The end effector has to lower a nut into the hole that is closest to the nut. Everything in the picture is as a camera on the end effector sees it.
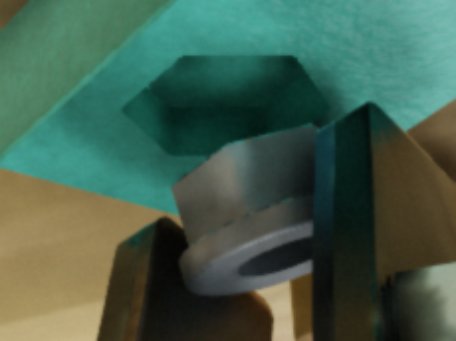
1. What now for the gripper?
Tilt the nut's back end 12° left and 11° towards the camera, pivoting on its leading end. Shift the nut 3 mm left and 6 mm towards the camera. Then guide it straight in.

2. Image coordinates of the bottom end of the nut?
[255, 163]

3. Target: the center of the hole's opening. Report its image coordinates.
[227, 109]

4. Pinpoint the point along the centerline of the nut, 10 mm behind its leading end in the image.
[282, 243]

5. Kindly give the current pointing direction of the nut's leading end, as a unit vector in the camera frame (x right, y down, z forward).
[-0.30, -0.83, 0.48]

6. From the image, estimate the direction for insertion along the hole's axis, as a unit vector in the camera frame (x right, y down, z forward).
[-0.09, -0.76, 0.64]

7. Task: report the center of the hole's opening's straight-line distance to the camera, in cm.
13.7 cm

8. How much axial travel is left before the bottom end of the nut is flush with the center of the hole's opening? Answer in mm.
4 mm

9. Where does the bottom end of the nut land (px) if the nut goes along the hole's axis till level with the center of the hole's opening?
[251, 131]
